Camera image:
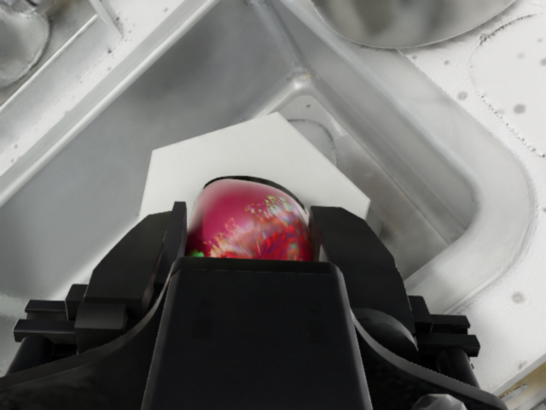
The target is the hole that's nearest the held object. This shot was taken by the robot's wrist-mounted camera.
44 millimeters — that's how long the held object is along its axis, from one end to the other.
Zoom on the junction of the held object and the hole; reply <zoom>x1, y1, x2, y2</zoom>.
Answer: <zoom>140, 120, 400, 380</zoom>
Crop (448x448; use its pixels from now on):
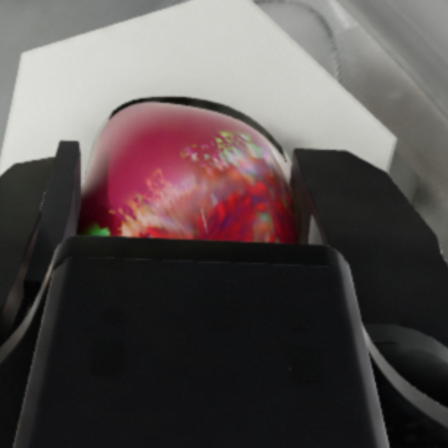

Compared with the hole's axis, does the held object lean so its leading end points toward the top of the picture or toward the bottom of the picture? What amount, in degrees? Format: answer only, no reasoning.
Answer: 1 deg down

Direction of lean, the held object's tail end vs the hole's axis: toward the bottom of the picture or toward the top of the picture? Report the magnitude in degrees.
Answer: 1 deg up

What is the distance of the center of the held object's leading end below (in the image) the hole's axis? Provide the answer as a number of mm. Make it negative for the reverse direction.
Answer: -0.2

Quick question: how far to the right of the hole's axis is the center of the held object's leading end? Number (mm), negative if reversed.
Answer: -0.2

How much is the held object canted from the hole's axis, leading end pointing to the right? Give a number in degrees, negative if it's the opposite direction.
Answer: -1

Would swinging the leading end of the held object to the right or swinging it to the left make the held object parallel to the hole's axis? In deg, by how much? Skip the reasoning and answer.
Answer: 1 deg right

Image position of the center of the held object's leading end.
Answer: (186, 204)

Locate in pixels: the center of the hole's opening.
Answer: (187, 203)

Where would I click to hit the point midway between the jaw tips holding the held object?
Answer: (187, 208)

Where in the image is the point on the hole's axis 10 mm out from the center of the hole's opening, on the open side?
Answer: (186, 214)

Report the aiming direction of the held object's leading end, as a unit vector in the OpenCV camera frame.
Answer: [-0.04, -0.11, 0.99]

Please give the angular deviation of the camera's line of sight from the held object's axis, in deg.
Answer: 10

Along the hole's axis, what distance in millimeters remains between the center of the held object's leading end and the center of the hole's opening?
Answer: Can't tell exactly from nearly end-on: roughly 0 to 10 mm. A side view would settle it.

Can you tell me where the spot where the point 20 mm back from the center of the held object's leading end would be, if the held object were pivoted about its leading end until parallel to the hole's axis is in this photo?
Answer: (184, 227)

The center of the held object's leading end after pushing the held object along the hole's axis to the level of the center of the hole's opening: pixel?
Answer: (186, 202)
